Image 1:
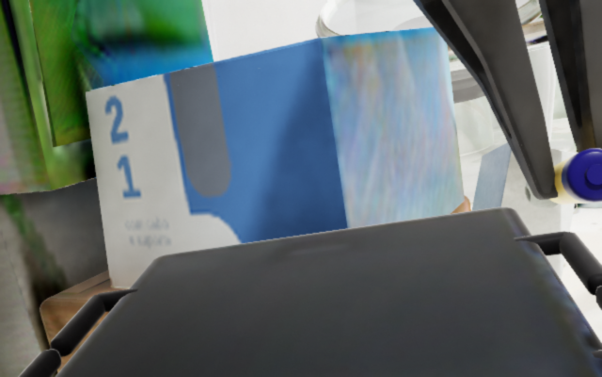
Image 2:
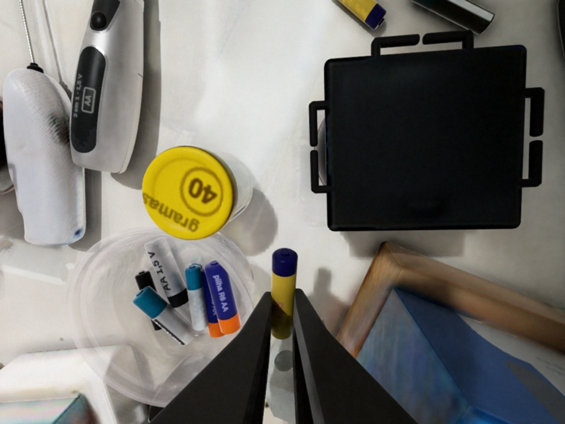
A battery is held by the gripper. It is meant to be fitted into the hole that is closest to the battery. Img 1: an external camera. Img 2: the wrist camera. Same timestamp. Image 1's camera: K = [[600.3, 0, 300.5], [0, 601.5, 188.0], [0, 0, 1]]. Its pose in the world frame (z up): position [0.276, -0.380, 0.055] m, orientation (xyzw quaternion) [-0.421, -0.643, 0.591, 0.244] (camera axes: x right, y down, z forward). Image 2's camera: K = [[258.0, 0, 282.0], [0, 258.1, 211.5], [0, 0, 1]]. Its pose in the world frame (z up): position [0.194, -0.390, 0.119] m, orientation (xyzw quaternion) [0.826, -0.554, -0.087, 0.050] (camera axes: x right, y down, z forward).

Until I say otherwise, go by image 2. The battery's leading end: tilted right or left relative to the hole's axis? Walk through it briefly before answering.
Leading end at (281, 331)
30 mm back along its center line: (283, 276)
If it were straight, that would be at (263, 278)
The difference has a component of 19.5 px right
At about 2.57 px/mm, that's 19.5 / 2.57 = 7.6 mm
Its tail end leans asin(7.6 / 30) = 15° that way, so its leading end points left
So: Left
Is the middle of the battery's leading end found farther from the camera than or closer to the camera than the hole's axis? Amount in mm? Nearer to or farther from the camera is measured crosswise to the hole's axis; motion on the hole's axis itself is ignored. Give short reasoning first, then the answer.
Image 2: leading end at (281, 331), hole at (285, 360)
Image 1: leading end at (563, 184), hole at (544, 190)
Let g be the gap along the axis, d the offset away from image 2's camera, and s the offset to the right in image 2
s ≈ 2.9 mm
In image 2 it looks 10.9 mm out along the axis: 0.59 g + 0.8 d - 0.01 s = 10.9
In image 1 it looks -0.3 mm across the axis (down is positive): 0.96 d + 0.27 s = -0.3
Solving: g = 20.1 mm, d = -1.1 mm
So: 1.1 mm closer
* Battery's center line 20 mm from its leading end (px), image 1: (576, 180)
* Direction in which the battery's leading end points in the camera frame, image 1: [0.28, 0.03, 0.96]
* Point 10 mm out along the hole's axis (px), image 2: (280, 346)
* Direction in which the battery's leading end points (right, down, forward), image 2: [-0.03, 0.90, 0.43]
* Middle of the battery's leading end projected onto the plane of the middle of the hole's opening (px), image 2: (291, 359)
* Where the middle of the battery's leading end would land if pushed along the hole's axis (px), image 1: (533, 191)
